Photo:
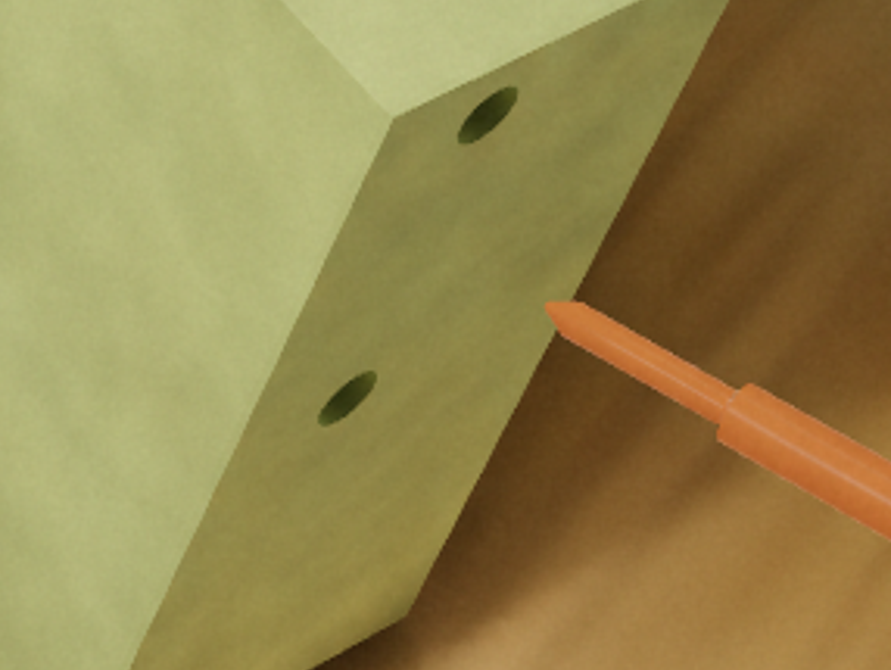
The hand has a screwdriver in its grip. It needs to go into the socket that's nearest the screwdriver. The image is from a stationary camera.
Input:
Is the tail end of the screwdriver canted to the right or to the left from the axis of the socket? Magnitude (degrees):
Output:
right, 16°
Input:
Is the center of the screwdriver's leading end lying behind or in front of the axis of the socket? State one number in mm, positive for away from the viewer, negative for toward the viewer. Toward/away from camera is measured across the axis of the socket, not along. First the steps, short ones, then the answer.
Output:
Leading end at (547, 304), socket at (487, 115)
Gap along the axis ≈ 11.4 mm
Pushed straight in, it lands at (436, 187)
Its miss has a component of 17.0 px away from the viewer
Scale that way ≈ 5.08 px/mm
Offset = 17.0 / 5.08 = 3.3 mm
Answer: 3.3
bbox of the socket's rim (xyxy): [456, 85, 518, 145]
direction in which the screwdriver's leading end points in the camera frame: [-0.84, -0.47, 0.28]
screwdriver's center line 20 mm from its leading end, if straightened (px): (745, 515)
